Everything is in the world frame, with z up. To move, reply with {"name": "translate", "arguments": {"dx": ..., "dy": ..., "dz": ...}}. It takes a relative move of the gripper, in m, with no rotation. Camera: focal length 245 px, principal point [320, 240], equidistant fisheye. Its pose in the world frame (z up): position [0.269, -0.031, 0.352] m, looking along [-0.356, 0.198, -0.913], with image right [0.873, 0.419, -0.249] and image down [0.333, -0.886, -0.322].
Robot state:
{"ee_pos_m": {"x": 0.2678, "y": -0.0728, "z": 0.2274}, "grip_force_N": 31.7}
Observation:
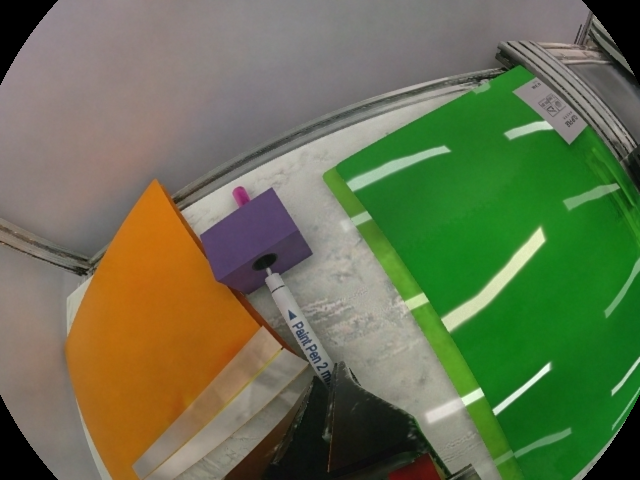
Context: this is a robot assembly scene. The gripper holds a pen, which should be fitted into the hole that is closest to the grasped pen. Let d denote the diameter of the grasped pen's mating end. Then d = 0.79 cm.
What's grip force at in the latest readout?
31.7 N
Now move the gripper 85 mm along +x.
{"name": "translate", "arguments": {"dx": 0.0850, "dy": 0.0000, "dz": 0.0000}}
